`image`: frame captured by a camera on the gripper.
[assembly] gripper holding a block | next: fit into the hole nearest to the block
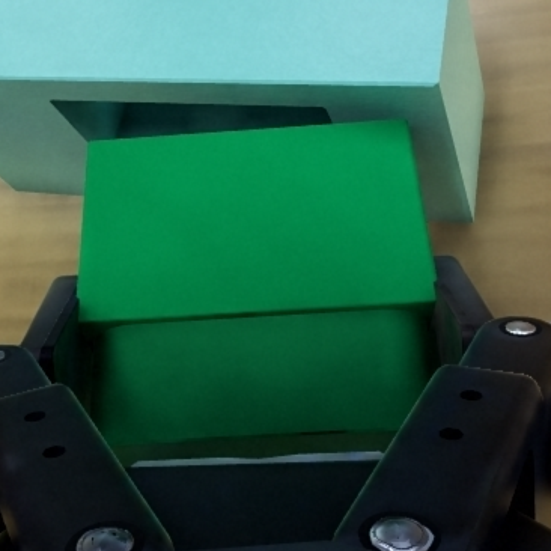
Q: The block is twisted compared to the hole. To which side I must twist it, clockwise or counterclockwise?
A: Counterclockwise

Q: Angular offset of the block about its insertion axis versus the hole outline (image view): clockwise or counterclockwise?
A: clockwise

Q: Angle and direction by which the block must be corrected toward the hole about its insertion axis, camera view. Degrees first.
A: 13° counterclockwise

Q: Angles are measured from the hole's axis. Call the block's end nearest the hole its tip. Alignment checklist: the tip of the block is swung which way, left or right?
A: left

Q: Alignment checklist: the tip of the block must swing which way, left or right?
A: right

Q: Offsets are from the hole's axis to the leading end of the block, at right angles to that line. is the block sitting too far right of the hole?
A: yes

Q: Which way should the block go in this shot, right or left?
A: It should go left.

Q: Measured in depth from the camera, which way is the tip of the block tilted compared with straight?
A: Away from the camera

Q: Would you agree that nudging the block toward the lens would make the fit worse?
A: Yes
